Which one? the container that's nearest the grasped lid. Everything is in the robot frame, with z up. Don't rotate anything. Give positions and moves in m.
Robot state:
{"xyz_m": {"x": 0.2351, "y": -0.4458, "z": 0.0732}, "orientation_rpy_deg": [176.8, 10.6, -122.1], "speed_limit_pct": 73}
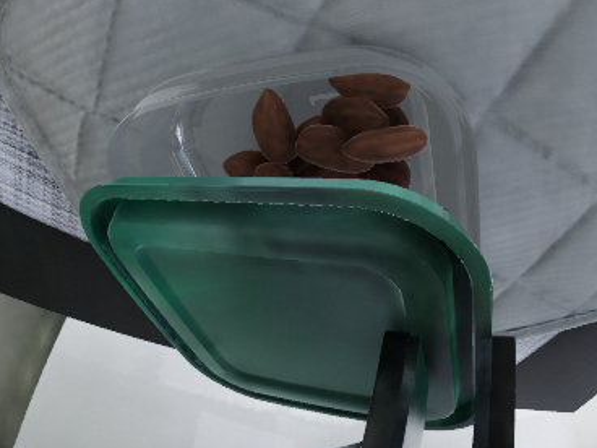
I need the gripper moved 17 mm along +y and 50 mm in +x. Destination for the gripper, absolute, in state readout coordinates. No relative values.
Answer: {"x": 0.2851, "y": -0.4288, "z": 0.0732}
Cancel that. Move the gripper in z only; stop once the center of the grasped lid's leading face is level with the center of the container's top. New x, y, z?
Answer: {"x": 0.2351, "y": -0.4458, "z": 0.0589}
